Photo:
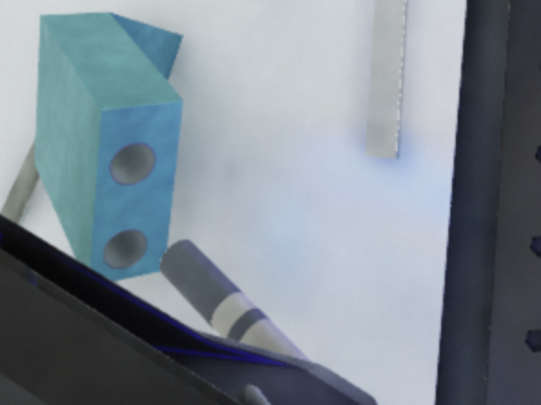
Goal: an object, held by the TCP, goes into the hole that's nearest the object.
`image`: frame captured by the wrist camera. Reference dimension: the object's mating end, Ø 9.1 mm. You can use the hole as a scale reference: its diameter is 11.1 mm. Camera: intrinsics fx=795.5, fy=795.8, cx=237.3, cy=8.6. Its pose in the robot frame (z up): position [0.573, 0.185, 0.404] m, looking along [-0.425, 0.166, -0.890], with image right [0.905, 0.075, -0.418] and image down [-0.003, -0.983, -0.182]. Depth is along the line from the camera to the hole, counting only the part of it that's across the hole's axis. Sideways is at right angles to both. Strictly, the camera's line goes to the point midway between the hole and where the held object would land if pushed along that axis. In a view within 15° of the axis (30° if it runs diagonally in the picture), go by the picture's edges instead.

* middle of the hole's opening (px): [132, 164]
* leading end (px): [175, 255]
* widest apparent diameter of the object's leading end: 44 px
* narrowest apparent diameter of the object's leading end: 23 px
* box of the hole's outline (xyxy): [111, 144, 154, 183]
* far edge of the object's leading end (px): [180, 266]
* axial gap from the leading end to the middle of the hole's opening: 32.7 mm
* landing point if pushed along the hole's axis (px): [126, 175]
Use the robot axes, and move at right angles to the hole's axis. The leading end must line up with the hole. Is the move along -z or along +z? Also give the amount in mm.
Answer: +z, 0.2 mm
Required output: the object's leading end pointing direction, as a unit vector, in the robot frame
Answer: [-0.85, 0.46, -0.23]
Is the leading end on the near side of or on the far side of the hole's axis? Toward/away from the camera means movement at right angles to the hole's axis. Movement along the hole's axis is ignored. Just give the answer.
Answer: far side
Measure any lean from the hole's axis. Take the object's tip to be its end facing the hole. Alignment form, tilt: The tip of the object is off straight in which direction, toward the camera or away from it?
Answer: The tip is off straight by 13° toward the camera.
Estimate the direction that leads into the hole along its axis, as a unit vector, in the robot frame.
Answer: [-0.75, 0.45, -0.49]
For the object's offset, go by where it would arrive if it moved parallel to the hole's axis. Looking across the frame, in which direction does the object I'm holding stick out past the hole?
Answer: To the left.
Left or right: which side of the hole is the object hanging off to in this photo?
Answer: left
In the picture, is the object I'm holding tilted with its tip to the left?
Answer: Yes
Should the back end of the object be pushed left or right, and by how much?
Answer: Left, 10°
